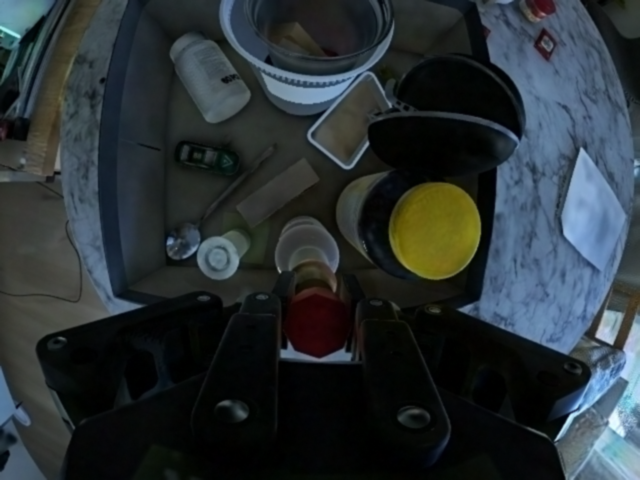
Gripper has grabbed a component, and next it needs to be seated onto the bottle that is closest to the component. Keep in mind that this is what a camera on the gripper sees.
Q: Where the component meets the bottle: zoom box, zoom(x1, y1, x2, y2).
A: zoom(250, 230, 370, 350)
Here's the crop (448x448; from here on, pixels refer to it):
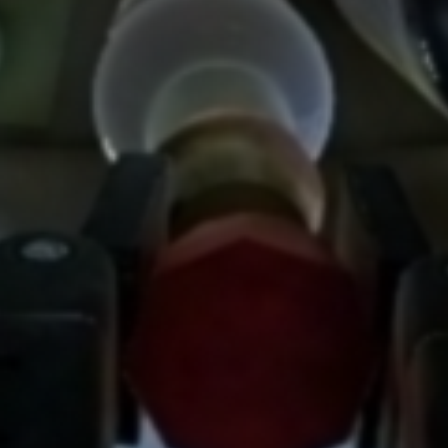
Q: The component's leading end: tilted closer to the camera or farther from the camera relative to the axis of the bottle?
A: Farther
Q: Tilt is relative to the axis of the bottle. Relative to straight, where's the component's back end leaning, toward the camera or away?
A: It's leaning toward the camera.
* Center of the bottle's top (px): [239, 250]
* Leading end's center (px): [251, 321]
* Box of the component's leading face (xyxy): [140, 214, 360, 423]
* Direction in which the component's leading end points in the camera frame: [-0.02, -0.01, 1.00]
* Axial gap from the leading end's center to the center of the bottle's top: 20.7 mm
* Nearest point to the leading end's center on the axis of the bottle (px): [252, 317]
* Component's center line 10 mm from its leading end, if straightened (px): [258, 363]
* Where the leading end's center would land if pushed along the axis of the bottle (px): [238, 253]
